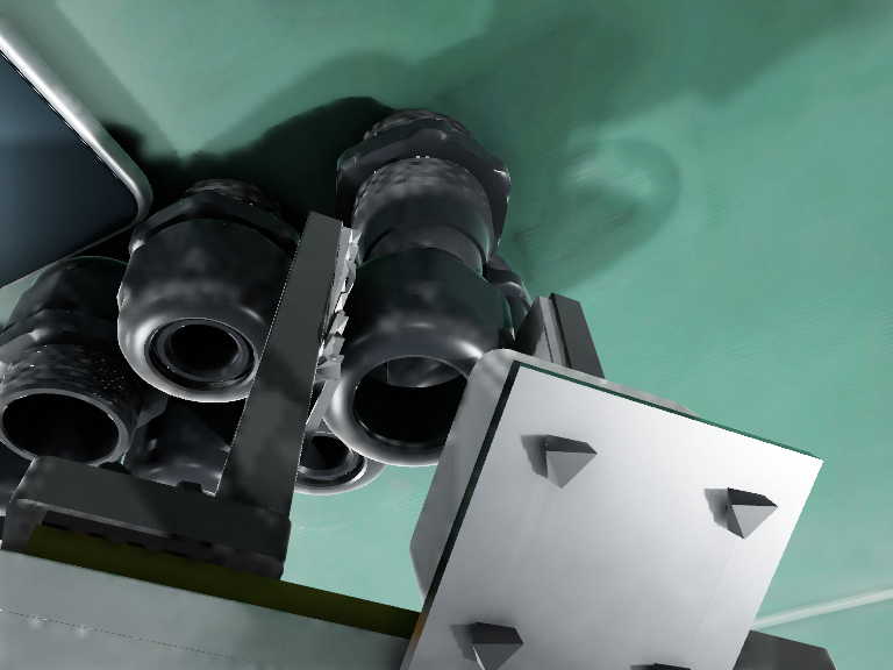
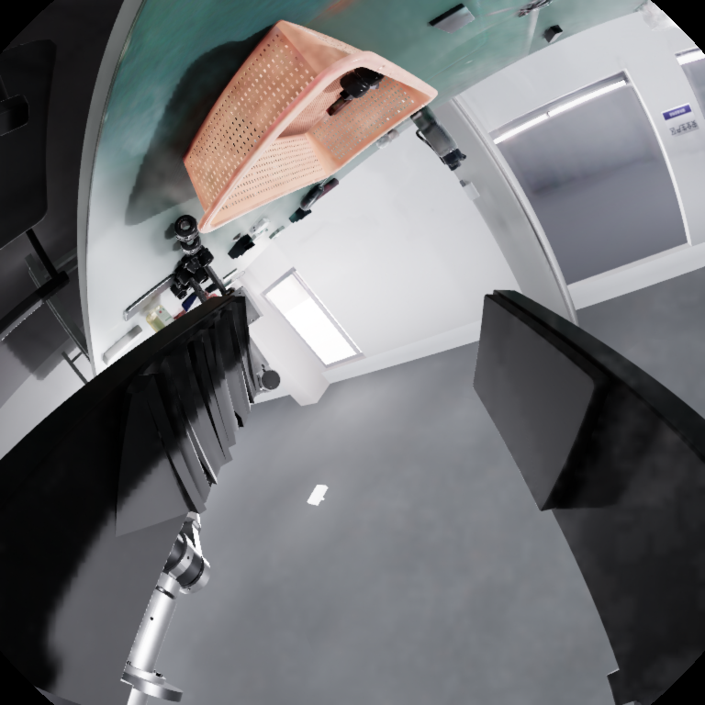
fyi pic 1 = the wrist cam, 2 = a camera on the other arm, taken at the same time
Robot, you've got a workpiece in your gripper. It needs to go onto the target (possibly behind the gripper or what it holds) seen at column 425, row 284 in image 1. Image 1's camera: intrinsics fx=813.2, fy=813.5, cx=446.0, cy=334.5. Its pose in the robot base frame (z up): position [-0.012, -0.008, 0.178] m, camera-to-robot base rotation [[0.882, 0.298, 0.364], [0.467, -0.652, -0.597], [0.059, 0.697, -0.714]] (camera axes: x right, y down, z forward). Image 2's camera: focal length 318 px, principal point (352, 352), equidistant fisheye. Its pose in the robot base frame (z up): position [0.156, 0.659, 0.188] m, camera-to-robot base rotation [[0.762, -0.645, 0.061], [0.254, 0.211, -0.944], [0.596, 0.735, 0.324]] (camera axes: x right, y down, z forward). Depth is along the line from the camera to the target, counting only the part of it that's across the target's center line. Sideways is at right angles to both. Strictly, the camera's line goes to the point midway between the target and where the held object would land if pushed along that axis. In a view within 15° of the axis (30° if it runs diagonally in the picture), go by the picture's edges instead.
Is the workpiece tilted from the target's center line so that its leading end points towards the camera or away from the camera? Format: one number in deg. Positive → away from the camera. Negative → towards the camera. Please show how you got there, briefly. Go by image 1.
If it were straight, the workpiece would be seen about 44° from end-on
It's seen about 35° from end-on
Its rear end leans 44 - 35 = 9° towards the camera, so its leading end points away from the camera
=> 9
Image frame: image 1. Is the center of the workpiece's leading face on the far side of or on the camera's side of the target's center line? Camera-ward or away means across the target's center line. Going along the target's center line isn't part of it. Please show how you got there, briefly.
Image 1: leading end at (414, 326), target at (425, 284)
Image 2: leading end at (199, 271), target at (197, 270)
Let g be the gap along the axis, d the offset away from image 1's camera, and s the offset to the right in image 1
s ≈ -2.9 mm
In image 1 it looks 8.6 mm out along the axis: 0.65 g + 0.76 d + 0.01 s = 8.6
In image 2 it looks 6.4 mm out along the axis: 0.98 g + 0.14 d - 0.11 s = 6.4
Solving: g = 5.2 mm, d = 6.9 mm
=> Far side
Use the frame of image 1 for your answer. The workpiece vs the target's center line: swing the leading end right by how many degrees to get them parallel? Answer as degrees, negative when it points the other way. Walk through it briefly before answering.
Leading end at (414, 326)
20 mm back along its center line: (414, 385)
If it were straight, that would be at (417, 396)
The difference has a component of 2.6 px left
At about 5.13 px/mm, that's 2.6 / 5.13 = 0.5 mm
Its rear end leans asin(0.5 / 20) = 1° that way, so its leading end points right
=> -1
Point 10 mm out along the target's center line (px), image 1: (427, 316)
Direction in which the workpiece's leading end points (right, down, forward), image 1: [-0.03, -0.58, 0.81]
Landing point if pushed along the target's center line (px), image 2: (198, 270)
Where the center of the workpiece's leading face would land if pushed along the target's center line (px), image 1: (413, 309)
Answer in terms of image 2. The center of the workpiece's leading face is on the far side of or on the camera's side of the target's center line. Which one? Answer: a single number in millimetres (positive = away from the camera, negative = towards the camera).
7.3
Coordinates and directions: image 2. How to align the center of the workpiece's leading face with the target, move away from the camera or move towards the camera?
Towards
